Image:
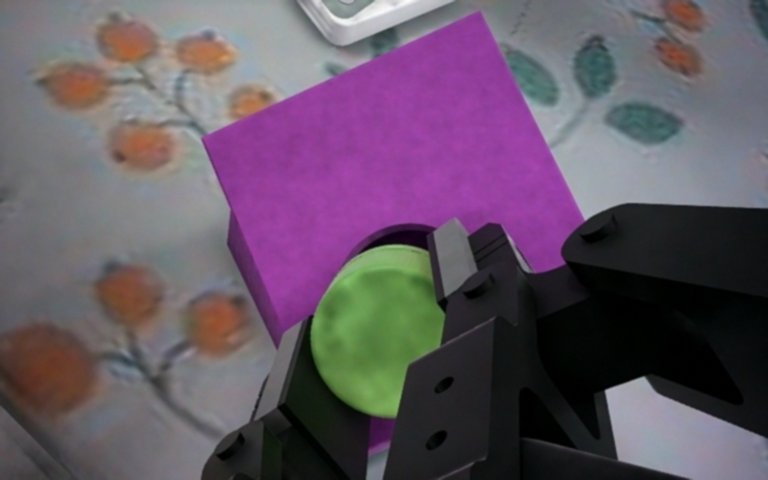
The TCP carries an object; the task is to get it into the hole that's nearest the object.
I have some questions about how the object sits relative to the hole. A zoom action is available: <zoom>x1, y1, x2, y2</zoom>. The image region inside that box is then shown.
<zoom>240, 150, 570, 480</zoom>
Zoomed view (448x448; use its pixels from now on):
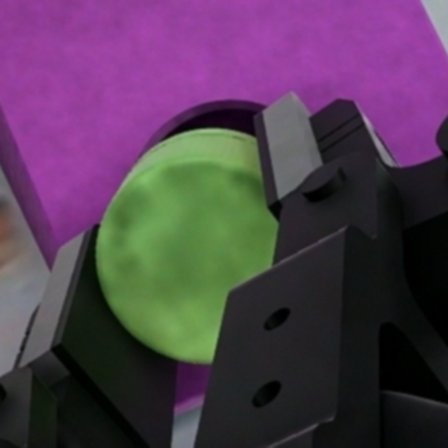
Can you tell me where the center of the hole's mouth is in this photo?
[230, 202]
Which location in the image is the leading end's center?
[214, 227]
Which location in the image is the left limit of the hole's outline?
[127, 202]
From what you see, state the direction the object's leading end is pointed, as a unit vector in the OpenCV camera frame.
[0.11, -0.19, 0.98]
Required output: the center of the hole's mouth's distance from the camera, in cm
16.8 cm
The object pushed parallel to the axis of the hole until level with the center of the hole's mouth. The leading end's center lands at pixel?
[219, 230]
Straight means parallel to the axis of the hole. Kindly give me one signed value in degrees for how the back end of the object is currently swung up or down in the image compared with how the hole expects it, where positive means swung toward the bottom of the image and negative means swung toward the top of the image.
+19°
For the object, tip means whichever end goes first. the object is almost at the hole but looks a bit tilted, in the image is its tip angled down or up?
its tip is angled up.
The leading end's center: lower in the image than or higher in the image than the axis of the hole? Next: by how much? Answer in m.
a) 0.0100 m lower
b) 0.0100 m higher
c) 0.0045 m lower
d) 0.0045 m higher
c
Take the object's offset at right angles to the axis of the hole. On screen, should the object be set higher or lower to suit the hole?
higher
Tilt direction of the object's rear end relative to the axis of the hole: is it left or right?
left
